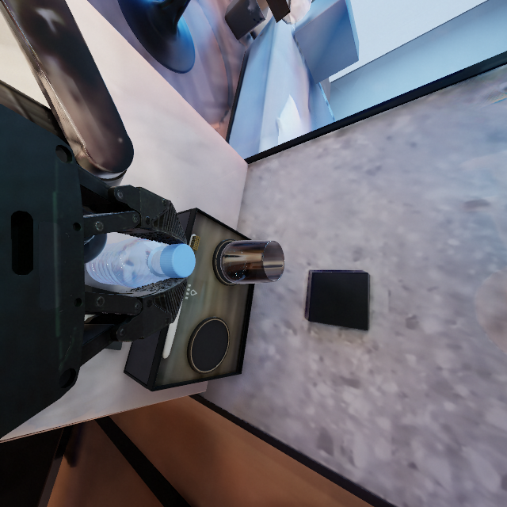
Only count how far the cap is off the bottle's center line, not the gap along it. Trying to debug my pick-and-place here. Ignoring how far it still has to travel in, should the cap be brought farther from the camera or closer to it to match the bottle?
Farther
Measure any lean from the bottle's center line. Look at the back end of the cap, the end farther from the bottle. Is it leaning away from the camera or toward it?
Away
